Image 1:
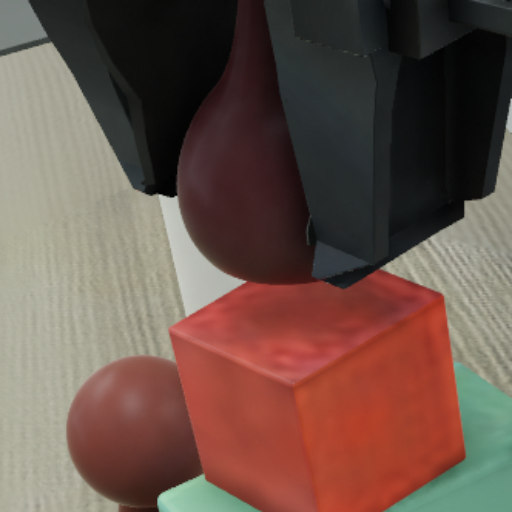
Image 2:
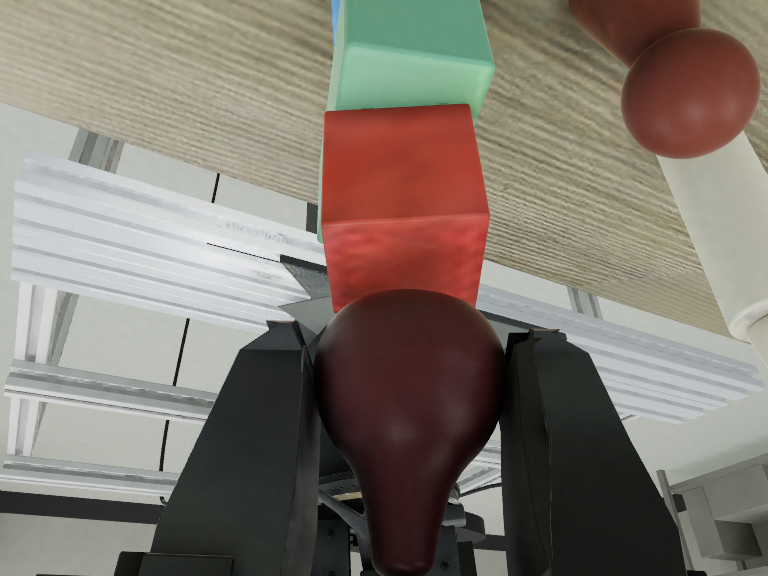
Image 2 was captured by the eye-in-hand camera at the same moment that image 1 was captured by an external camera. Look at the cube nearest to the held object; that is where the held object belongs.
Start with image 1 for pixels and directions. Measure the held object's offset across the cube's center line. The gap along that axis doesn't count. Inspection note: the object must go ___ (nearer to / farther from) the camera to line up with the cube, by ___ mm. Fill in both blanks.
Nearer to, 1.5 mm

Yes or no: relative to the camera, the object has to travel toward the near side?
Yes

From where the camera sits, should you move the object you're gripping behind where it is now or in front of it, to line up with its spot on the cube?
In front

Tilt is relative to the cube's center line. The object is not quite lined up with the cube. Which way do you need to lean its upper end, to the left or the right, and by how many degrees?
To the left, 4°

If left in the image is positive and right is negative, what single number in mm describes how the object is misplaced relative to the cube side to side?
-1.7 mm

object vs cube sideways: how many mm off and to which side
1.7 mm, right

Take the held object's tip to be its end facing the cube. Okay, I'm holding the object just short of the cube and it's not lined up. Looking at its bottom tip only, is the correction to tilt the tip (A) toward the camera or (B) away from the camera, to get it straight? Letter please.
A
